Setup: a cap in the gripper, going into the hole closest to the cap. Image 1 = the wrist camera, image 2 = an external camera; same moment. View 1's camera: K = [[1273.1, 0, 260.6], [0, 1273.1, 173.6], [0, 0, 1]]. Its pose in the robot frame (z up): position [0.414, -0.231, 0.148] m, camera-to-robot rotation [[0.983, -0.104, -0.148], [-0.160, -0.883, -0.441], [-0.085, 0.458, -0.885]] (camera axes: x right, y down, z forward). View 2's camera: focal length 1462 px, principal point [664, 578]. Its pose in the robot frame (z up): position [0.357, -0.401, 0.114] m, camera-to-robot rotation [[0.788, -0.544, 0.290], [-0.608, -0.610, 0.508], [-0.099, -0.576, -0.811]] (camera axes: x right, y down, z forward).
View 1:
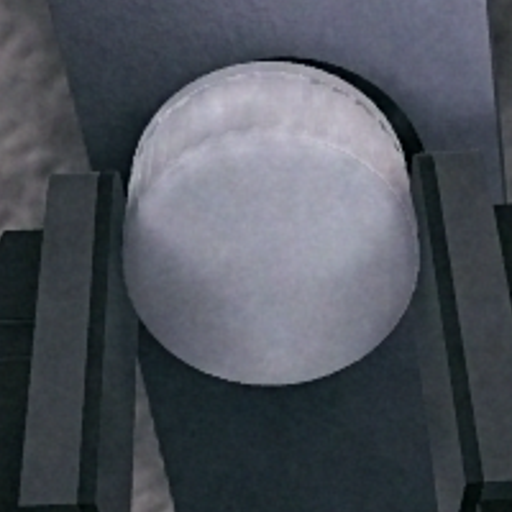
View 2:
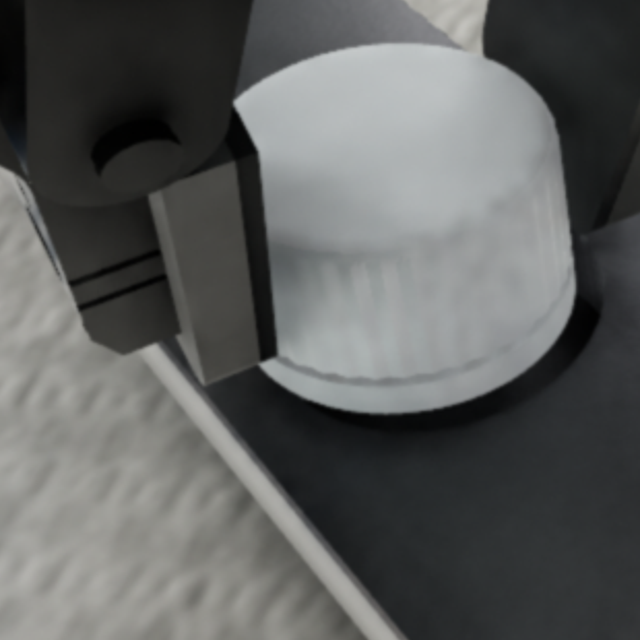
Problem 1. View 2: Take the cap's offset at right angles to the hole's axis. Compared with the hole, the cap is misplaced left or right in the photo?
Left

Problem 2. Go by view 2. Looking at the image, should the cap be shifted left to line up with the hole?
No

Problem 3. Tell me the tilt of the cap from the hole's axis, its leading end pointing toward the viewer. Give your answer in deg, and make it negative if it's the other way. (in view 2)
1

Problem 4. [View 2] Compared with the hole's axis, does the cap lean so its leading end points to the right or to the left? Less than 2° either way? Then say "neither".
Left

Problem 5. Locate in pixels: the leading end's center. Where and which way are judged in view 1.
[268, 188]

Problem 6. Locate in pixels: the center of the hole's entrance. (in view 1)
[289, 187]

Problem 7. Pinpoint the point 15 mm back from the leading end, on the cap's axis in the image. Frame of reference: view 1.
[270, 254]

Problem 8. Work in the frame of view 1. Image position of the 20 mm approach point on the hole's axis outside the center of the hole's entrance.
[276, 277]

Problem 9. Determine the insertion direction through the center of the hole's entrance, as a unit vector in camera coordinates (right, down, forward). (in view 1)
[0.08, -0.46, 0.89]

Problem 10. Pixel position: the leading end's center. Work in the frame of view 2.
[409, 296]

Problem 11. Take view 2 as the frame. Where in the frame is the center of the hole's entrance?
[437, 303]

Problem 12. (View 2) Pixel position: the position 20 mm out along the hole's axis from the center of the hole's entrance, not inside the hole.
[385, 134]

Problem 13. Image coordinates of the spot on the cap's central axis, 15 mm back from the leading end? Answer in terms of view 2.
[382, 165]

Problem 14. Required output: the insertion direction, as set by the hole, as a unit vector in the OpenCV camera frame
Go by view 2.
[0.10, 0.58, 0.81]

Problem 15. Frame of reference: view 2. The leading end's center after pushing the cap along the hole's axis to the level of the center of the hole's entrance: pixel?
[413, 309]

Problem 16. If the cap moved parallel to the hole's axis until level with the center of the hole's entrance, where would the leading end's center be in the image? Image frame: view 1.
[270, 181]
